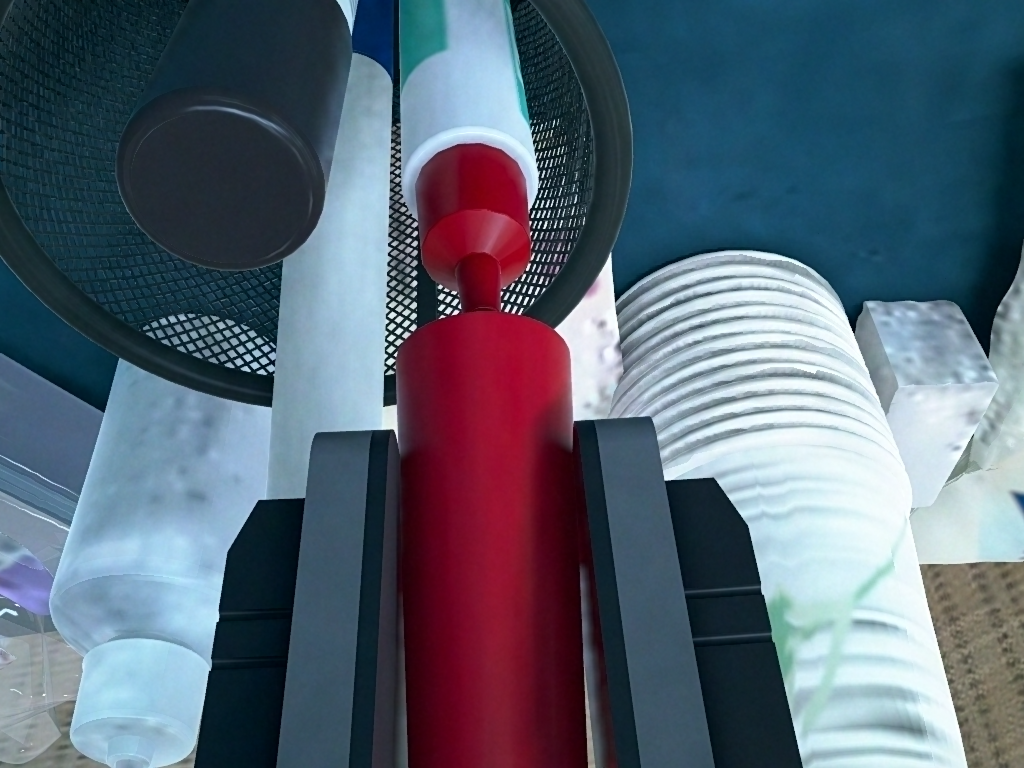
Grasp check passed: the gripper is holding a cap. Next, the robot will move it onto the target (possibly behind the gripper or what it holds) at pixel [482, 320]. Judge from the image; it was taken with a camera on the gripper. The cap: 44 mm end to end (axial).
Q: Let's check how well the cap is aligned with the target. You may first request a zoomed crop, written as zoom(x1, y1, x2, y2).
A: zoom(260, 190, 760, 690)
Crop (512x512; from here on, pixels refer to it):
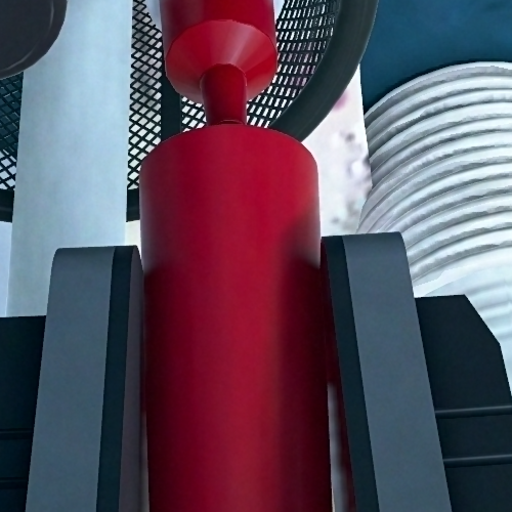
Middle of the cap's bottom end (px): (228, 174)
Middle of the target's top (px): (227, 133)
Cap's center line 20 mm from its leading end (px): (235, 363)
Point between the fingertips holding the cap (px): (234, 362)
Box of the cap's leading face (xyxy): [139, 122, 318, 219]
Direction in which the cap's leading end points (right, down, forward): [-0.04, -0.85, 0.52]
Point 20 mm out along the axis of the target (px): (232, 287)
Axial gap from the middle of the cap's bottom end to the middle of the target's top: 5.7 mm
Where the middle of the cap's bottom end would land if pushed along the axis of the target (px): (227, 134)
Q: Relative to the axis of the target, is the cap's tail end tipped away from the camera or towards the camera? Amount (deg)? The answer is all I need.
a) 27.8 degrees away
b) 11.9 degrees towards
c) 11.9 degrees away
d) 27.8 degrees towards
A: c
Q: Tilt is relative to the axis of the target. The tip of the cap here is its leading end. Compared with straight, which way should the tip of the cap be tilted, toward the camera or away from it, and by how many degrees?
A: Away from the camera, 11.9°
